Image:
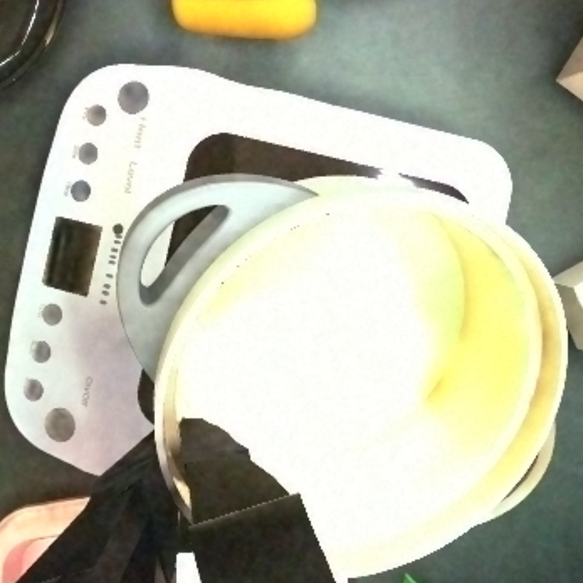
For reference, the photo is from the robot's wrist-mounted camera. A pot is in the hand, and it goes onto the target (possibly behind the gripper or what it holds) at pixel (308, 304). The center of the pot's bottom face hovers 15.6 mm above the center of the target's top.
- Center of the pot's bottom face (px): (314, 310)
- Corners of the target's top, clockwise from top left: (165, 61), (523, 147), (441, 531), (76, 475)
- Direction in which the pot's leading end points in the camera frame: [-0.21, -0.26, 0.94]
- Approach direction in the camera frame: [-0.11, -0.02, 0.99]
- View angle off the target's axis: 15°
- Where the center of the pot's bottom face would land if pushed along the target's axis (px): (306, 302)
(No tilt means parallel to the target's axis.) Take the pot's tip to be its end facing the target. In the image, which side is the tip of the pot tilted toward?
Left
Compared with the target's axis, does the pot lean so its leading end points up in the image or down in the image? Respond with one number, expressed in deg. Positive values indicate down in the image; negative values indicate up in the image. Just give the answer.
-14
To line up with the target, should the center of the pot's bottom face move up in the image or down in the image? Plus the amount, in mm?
1 mm down
